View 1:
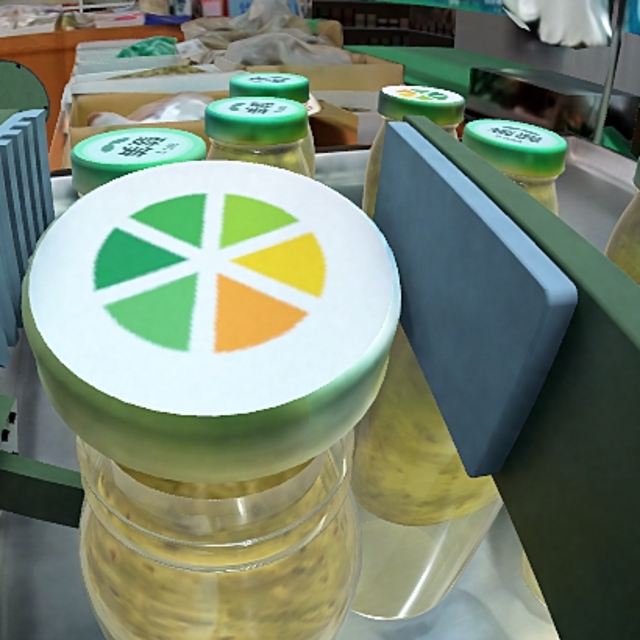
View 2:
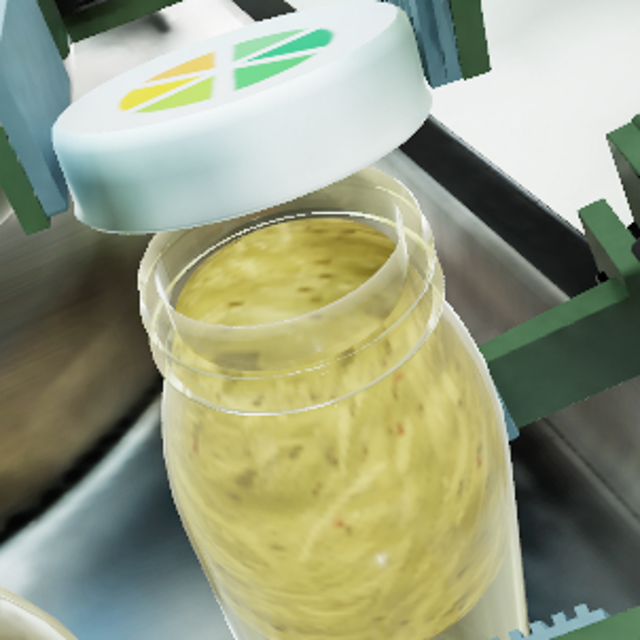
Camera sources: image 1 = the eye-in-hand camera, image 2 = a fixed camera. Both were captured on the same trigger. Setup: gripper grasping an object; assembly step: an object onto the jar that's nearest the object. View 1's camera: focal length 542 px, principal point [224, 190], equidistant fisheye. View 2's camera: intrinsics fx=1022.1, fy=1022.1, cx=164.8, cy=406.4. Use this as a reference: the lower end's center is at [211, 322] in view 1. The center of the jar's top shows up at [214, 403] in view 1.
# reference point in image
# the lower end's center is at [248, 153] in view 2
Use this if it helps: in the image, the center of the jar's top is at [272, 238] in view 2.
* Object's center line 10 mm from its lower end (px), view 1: [210, 273]
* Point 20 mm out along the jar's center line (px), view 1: [210, 301]
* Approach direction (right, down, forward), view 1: [0.01, 0.93, 0.36]
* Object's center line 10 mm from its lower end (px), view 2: [228, 85]
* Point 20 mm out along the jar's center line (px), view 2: [239, 124]
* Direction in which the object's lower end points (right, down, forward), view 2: [0.31, 0.83, 0.46]
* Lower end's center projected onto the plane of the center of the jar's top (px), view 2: [273, 241]
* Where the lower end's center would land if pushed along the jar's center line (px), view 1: [214, 399]

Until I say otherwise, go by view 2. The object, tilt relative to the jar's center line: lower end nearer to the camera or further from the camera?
Nearer

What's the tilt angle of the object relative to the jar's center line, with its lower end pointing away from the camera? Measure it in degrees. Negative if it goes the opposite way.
-14

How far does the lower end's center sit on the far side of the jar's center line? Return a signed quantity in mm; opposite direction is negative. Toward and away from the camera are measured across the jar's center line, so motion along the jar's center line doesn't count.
-0.9

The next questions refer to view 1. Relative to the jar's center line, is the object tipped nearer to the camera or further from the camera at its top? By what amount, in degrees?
Nearer, 14 deg

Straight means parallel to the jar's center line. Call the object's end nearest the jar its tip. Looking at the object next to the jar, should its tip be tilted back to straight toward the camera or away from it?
Its tip should be tilted back toward the camera.
